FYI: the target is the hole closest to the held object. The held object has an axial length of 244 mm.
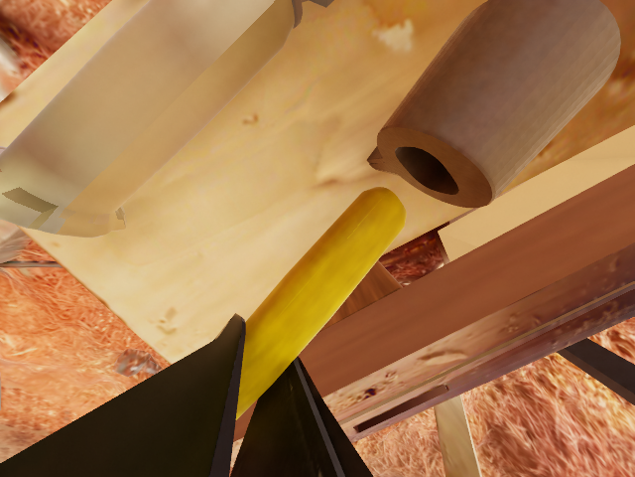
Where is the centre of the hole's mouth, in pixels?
[425, 171]
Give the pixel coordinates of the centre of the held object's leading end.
[391, 200]
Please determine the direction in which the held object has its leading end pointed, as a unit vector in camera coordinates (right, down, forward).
[0.66, -0.75, 0.06]
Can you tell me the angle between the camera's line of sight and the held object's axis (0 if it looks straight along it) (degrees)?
64.5°
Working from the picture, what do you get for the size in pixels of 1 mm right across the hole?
2.9
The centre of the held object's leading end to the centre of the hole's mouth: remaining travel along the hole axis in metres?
0.0129 m
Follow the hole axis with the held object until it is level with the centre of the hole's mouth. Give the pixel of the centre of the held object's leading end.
[412, 175]
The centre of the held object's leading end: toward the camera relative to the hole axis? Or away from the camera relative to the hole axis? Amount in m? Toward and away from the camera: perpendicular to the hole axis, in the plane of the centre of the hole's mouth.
Away, 0.0102 m
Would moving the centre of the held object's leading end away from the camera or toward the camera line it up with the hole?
Toward
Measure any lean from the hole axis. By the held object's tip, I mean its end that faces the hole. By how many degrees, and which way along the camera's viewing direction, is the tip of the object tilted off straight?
15.4° away from the camera
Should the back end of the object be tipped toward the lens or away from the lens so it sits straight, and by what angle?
Away from the lens, 15.4°
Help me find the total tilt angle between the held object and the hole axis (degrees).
15.4°
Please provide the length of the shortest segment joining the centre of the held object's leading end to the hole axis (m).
0.0107 m
